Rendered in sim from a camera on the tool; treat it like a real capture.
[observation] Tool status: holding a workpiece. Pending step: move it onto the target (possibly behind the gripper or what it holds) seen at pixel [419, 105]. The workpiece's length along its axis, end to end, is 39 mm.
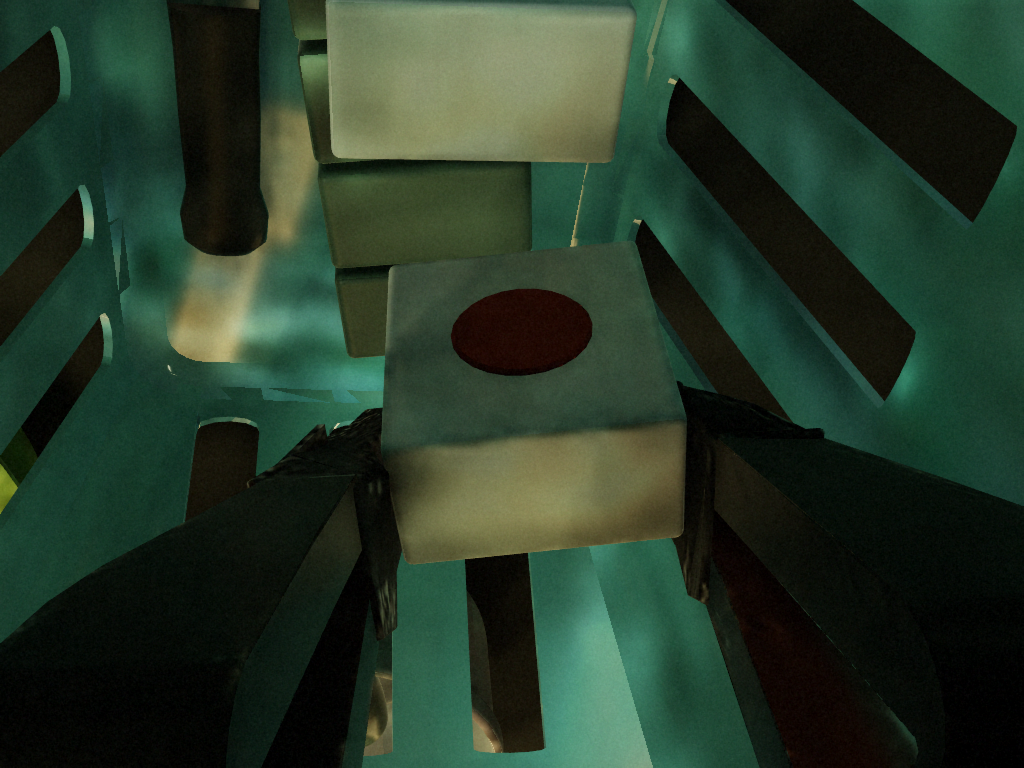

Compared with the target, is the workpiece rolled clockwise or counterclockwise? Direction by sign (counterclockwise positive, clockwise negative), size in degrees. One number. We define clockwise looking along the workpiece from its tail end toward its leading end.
3
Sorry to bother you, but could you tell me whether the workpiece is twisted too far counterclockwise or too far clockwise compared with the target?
Counterclockwise
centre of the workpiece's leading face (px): (517, 308)
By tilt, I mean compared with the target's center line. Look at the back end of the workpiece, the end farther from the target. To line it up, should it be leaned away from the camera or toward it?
Away
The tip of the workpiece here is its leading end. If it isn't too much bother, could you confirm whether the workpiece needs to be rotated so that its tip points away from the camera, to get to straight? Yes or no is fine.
No
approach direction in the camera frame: [-0.09, -0.68, 0.73]
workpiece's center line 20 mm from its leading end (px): (527, 394)
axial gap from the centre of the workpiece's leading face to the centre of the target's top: 32.4 mm
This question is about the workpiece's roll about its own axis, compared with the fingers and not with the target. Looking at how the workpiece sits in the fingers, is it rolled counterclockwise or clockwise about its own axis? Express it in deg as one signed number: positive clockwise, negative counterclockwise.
-2
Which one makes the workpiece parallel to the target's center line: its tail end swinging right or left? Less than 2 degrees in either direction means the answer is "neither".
neither
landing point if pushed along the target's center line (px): (498, 187)
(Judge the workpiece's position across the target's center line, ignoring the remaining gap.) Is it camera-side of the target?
No.
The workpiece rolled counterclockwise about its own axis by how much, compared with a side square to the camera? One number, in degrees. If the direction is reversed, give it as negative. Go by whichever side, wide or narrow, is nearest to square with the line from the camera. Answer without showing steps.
-1
